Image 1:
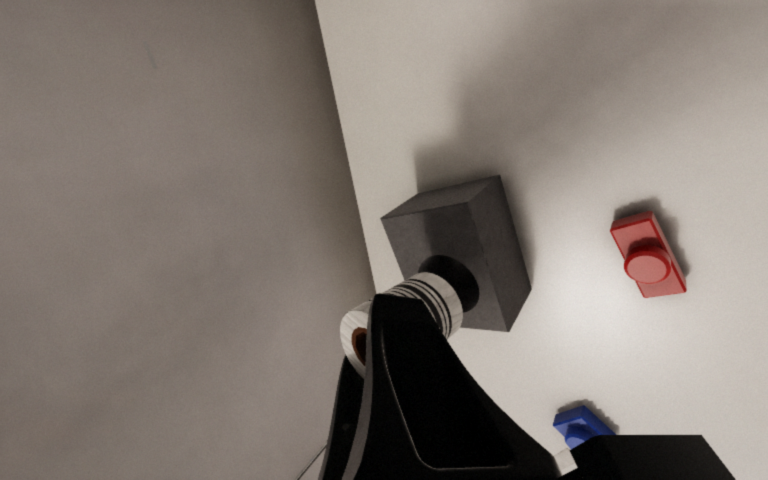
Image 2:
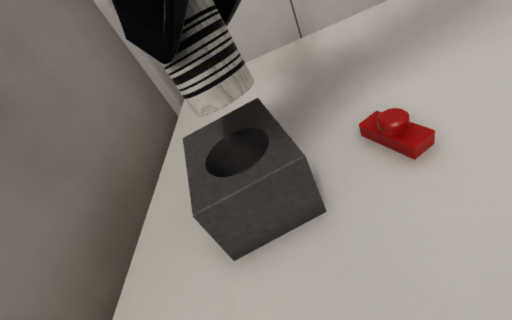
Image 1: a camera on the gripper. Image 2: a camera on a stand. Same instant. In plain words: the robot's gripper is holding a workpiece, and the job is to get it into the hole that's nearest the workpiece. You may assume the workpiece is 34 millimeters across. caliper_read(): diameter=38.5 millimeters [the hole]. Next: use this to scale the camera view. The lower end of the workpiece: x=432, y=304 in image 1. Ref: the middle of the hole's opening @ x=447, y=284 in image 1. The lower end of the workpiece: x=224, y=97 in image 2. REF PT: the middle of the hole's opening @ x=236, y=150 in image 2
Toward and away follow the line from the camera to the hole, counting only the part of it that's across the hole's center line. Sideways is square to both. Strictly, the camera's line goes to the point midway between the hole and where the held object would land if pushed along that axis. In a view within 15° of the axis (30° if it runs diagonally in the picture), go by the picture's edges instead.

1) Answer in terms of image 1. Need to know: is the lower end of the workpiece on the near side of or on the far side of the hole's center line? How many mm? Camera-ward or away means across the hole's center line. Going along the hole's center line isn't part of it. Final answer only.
9.7 mm to the near side
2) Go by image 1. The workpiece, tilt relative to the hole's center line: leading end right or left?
right
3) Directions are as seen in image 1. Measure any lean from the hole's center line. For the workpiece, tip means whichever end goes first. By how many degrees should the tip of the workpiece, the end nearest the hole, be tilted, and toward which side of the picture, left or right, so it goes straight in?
9.9° to the left
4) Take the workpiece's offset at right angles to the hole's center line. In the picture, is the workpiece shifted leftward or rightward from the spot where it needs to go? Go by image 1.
It's shifted rightward.
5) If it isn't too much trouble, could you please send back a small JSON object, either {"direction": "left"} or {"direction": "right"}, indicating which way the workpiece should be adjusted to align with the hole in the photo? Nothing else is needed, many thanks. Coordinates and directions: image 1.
{"direction": "left"}
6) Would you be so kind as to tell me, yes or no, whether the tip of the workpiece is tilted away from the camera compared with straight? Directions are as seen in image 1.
Yes
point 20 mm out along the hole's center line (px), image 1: x=430, y=304
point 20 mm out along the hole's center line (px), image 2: x=219, y=122
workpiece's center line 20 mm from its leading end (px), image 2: x=202, y=60
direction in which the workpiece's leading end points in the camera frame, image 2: [0.46, 0.77, 0.44]
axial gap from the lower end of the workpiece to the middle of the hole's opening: 27.7 mm
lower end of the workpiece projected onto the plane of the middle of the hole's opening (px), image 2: x=246, y=138
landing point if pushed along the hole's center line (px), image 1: x=456, y=276
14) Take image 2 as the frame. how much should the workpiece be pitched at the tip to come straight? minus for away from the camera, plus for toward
-11.0°
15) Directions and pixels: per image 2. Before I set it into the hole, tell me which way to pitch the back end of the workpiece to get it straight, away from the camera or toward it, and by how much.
Toward the camera by 11.0°
